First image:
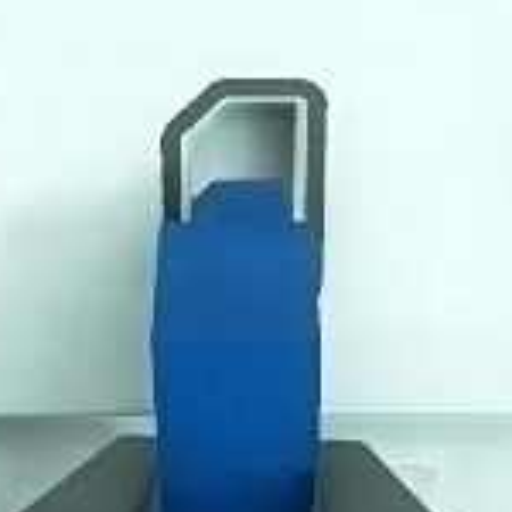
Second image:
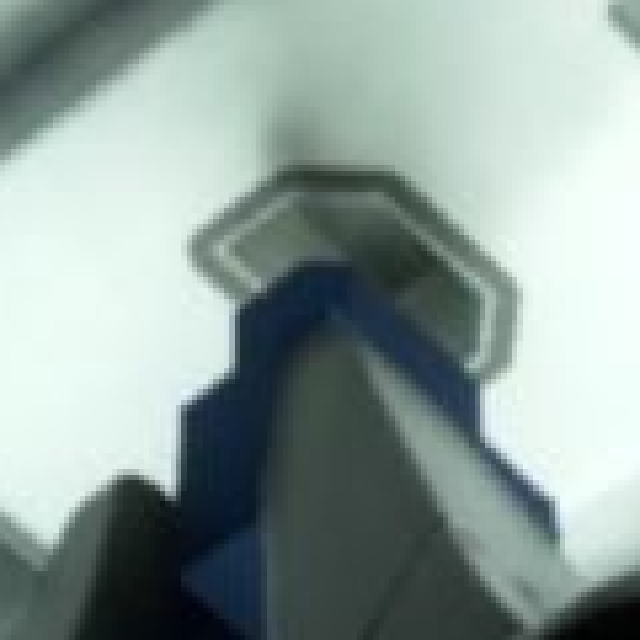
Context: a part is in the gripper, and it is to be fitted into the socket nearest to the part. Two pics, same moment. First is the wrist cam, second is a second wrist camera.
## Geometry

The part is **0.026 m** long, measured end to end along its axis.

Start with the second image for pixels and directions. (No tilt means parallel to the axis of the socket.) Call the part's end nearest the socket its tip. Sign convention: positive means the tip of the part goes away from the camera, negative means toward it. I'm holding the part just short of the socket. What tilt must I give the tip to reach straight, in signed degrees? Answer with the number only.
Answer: -4

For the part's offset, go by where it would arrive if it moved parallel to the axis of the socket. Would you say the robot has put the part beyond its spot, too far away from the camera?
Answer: No

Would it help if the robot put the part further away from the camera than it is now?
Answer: Yes

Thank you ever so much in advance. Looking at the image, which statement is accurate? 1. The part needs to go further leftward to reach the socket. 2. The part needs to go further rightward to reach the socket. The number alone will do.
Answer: 2

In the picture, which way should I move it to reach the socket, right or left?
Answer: right

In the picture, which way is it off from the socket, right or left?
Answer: left
